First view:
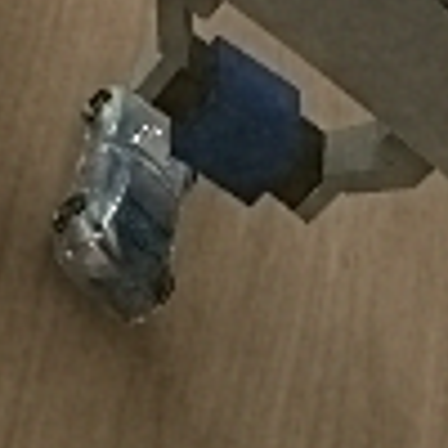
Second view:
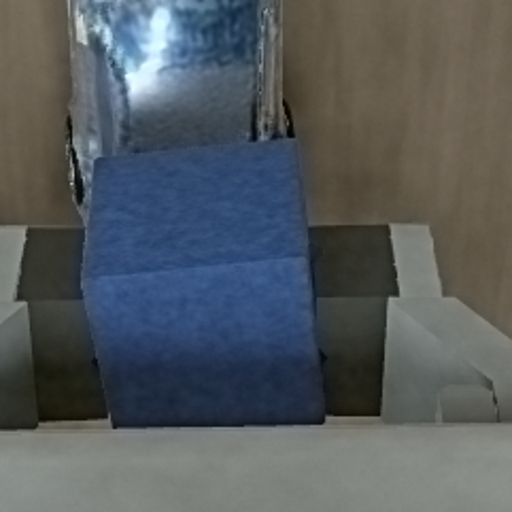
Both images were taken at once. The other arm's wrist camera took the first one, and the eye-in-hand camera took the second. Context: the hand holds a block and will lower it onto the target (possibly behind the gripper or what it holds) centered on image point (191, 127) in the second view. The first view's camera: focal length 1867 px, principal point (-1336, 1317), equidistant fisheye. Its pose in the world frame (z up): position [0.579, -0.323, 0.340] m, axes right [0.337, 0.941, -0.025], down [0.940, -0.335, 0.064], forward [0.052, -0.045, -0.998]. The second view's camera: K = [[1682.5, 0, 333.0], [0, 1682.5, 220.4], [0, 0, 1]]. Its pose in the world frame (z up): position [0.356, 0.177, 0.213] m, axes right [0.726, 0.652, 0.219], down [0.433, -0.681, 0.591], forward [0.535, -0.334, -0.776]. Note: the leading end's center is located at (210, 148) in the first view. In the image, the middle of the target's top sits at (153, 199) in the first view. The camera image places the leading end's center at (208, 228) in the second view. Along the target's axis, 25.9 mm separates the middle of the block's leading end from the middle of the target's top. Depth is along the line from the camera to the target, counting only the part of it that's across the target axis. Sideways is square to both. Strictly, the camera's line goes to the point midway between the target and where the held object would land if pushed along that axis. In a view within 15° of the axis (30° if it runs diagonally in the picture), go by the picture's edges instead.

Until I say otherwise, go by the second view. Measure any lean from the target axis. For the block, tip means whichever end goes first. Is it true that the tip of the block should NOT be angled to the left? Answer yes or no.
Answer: no
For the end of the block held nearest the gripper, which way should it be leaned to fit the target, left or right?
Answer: right
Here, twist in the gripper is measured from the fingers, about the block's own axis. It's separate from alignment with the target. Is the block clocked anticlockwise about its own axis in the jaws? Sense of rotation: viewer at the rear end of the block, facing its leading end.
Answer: Yes
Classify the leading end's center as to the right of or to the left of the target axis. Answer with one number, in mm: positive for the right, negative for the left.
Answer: -1.4
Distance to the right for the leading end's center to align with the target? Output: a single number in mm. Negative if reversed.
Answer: 1.4
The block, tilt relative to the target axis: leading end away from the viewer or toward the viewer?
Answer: Away
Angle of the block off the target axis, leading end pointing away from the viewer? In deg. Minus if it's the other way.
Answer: 3
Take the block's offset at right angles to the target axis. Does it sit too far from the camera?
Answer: No.
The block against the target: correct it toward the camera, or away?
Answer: away
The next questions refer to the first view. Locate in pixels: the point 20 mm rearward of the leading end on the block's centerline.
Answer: (250, 104)
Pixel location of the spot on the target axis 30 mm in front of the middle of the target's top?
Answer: (225, 151)
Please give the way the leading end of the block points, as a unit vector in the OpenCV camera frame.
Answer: [0.15, 0.04, 0.99]
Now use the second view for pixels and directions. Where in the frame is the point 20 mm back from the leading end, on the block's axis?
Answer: (207, 329)
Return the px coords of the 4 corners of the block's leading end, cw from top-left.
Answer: (92, 155), (297, 134), (316, 296), (124, 315)
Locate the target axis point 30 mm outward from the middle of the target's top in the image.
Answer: (228, 259)
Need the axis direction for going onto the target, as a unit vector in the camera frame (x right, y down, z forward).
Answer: [-0.22, -0.59, 0.78]
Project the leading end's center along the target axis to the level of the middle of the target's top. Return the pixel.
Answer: (177, 116)
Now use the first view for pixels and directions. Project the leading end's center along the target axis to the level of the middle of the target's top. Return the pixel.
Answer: (149, 190)
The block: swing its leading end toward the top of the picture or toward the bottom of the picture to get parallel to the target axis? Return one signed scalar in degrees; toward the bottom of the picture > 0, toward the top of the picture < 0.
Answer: -9
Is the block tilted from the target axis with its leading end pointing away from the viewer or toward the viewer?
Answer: Away
